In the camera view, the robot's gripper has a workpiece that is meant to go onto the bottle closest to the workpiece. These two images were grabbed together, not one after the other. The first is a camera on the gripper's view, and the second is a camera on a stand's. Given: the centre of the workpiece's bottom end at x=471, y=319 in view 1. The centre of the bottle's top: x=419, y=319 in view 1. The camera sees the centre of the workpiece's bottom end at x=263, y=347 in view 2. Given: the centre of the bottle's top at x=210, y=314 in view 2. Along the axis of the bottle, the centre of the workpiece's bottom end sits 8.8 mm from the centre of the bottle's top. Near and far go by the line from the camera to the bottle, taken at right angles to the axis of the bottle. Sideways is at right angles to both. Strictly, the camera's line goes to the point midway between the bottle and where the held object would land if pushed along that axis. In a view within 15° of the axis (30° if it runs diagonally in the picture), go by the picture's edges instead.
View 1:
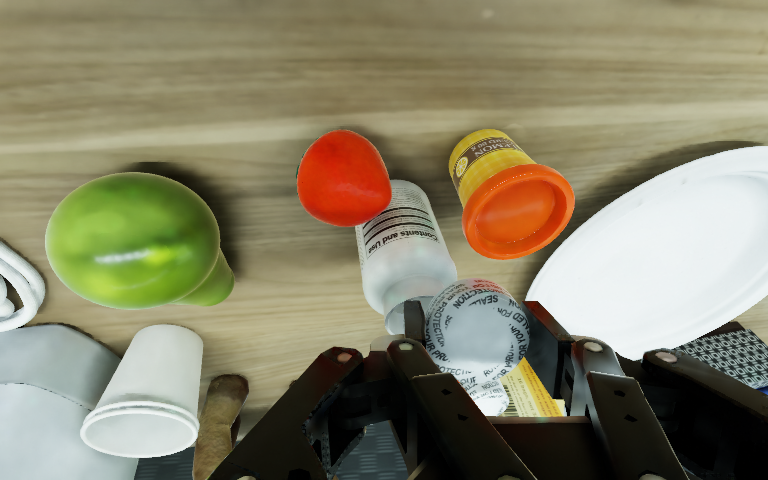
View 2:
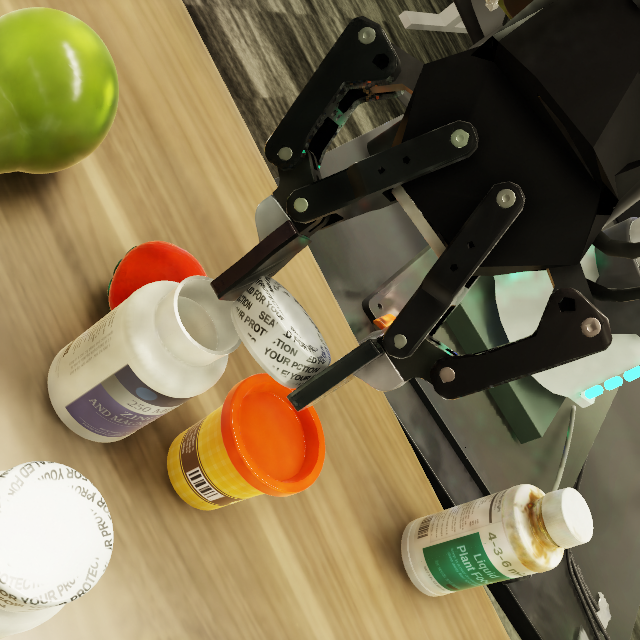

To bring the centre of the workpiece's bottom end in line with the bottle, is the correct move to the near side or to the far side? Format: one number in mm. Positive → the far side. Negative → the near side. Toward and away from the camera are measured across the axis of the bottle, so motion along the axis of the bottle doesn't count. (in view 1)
1.6
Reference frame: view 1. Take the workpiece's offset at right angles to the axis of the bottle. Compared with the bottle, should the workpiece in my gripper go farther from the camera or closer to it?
It should go farther from the camera.
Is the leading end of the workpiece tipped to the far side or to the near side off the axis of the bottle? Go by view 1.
Far side
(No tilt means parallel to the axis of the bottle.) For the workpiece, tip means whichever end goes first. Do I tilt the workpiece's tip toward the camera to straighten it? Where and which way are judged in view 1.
Yes.
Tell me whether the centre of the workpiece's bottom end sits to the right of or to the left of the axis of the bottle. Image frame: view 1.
Right
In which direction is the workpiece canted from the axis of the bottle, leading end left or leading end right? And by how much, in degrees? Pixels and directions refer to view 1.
Right, 2°
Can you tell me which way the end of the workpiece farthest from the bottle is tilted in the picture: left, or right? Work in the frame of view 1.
Left
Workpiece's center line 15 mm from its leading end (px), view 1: x=478, y=337
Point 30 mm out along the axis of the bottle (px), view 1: x=436, y=381
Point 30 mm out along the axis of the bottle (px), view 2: x=262, y=279
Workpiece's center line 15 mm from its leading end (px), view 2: x=295, y=322
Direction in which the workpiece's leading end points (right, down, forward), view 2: [-0.77, 0.60, 0.21]
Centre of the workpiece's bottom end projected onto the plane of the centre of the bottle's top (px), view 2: x=248, y=356
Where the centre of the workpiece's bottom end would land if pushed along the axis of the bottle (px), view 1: x=465, y=303
